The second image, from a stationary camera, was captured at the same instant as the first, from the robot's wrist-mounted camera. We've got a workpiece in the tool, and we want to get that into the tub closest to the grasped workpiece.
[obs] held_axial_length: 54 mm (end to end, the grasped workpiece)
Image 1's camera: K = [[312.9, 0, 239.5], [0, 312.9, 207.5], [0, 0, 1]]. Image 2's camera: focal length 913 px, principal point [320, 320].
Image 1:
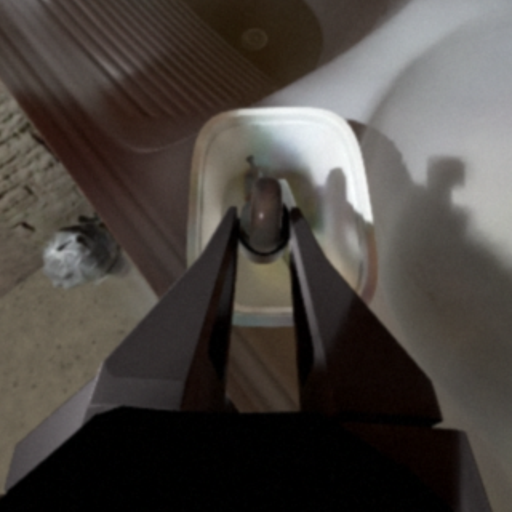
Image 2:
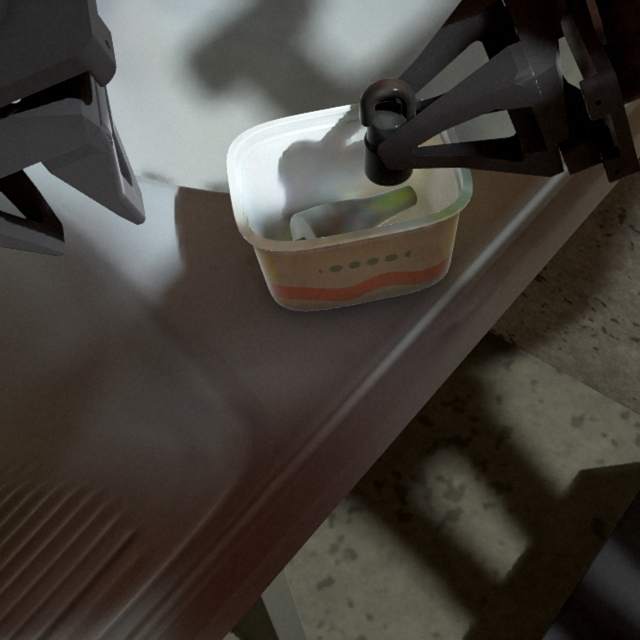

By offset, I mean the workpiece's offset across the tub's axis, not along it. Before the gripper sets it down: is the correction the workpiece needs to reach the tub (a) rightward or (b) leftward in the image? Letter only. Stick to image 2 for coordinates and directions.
b

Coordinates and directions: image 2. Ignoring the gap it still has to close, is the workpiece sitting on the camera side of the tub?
Yes

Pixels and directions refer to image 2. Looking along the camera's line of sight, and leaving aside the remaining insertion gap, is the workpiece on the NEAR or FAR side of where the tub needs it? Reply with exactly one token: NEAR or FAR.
NEAR

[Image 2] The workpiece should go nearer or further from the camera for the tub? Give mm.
Further, 5 mm.
